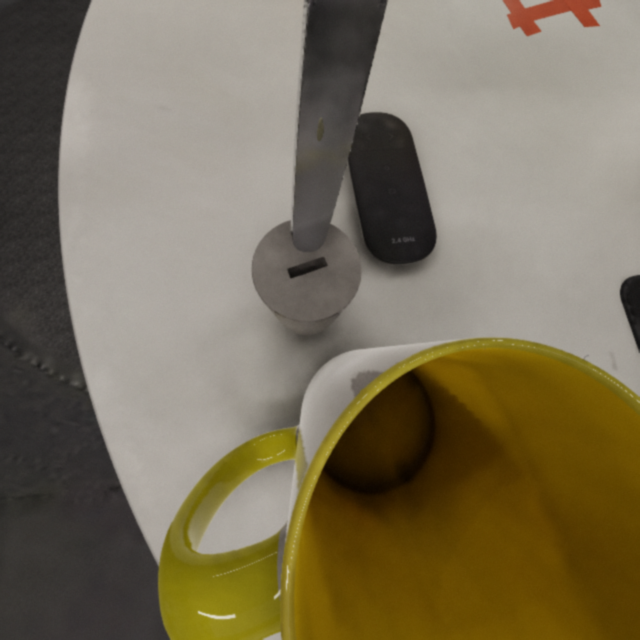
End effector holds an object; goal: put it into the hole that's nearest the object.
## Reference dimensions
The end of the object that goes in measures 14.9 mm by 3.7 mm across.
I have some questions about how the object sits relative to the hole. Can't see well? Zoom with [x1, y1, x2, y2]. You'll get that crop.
[190, 0, 560, 370]
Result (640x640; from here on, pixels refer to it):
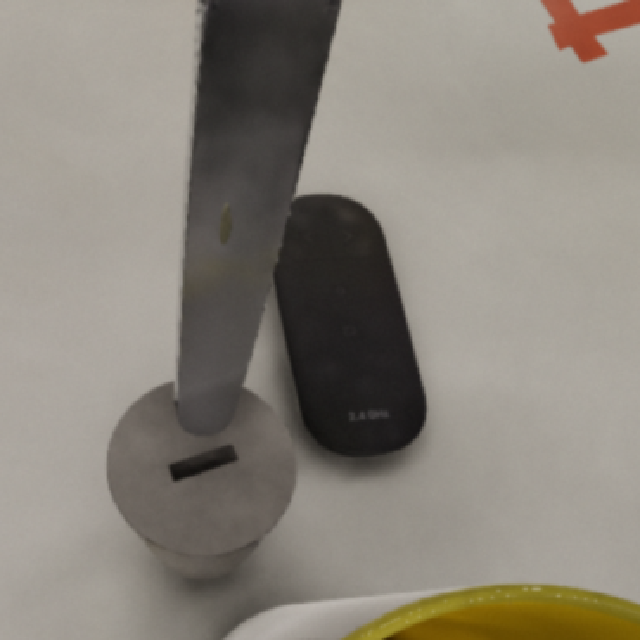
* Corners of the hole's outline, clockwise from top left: x=167, y=465, x=231, y=443, x=238, y=460, x=174, y=482
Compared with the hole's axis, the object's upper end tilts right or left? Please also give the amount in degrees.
7° right
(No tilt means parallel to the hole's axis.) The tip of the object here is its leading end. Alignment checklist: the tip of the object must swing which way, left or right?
right
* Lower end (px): x=201, y=431
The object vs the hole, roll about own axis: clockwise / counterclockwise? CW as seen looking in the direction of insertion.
Clockwise
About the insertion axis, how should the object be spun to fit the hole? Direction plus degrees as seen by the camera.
CCW 9°
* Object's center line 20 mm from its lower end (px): x=216, y=332
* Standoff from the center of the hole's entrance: 3.7 mm
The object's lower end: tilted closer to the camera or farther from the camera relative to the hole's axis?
Closer
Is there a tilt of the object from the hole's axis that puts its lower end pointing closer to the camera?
Yes
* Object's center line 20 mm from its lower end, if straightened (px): x=201, y=371
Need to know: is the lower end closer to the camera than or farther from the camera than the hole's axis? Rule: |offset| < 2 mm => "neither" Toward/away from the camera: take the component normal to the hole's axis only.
Farther
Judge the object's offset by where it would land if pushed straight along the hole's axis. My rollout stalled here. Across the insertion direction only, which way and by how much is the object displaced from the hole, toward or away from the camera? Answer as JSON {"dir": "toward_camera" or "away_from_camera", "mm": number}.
{"dir": "away_from_camera", "mm": 5.5}
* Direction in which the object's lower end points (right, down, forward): [-0.18, 0.61, 0.77]
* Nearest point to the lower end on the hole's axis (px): x=203, y=455
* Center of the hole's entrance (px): x=203, y=462
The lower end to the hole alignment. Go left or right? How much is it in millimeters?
0.5 mm right
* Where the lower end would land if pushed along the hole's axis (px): x=201, y=439
